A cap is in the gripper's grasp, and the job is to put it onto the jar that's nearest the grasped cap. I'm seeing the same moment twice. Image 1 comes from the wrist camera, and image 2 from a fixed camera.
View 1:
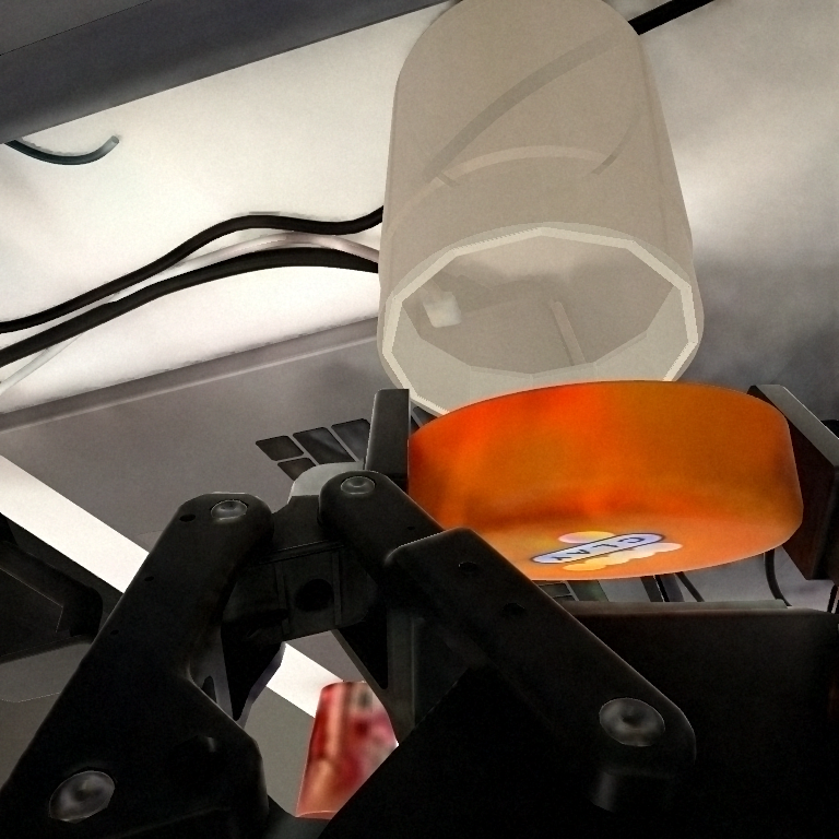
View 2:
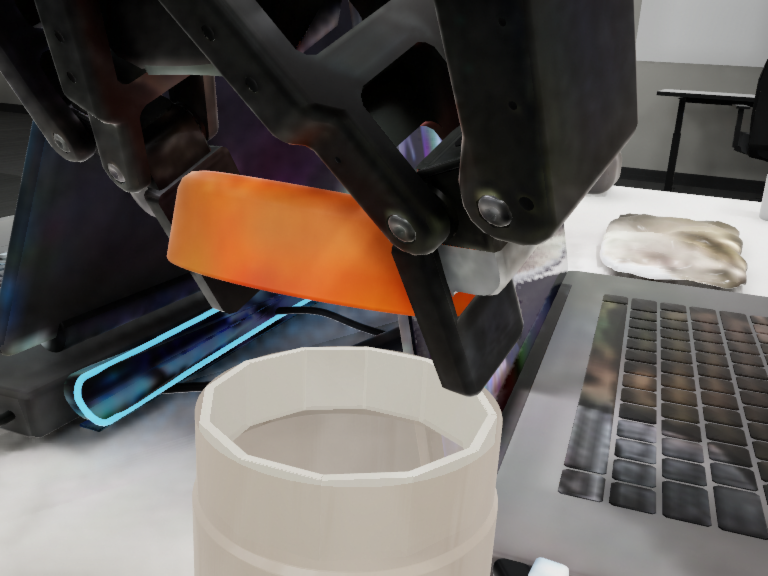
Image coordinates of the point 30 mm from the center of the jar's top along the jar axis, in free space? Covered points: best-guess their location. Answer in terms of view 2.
[354, 270]
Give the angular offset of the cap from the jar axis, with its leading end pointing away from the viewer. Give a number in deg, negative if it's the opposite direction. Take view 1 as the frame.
-15
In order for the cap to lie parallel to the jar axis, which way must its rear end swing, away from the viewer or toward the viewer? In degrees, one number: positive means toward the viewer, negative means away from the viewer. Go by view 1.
+15
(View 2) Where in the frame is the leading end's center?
[333, 285]
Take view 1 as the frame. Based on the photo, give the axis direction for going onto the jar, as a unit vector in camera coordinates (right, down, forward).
[0.03, -0.82, 0.57]
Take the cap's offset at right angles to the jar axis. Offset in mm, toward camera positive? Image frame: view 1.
-4.3 mm
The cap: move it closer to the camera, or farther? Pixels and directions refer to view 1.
Closer
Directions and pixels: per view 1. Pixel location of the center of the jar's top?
[536, 347]
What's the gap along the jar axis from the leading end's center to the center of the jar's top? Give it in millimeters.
24.1 mm
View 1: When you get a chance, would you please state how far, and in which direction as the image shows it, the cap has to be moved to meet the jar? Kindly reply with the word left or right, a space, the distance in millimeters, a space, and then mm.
left 8.0 mm
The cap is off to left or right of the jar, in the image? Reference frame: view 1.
Right
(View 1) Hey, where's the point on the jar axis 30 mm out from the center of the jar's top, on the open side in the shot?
[544, 470]
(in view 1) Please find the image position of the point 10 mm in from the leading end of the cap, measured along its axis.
[590, 503]
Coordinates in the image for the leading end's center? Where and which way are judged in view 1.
[586, 452]
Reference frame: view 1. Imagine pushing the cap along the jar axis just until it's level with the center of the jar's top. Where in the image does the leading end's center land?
[576, 356]
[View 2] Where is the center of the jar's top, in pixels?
[348, 401]
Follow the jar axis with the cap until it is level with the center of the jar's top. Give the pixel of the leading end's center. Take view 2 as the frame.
[329, 385]
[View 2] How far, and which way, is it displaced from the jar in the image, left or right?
4.4 mm left
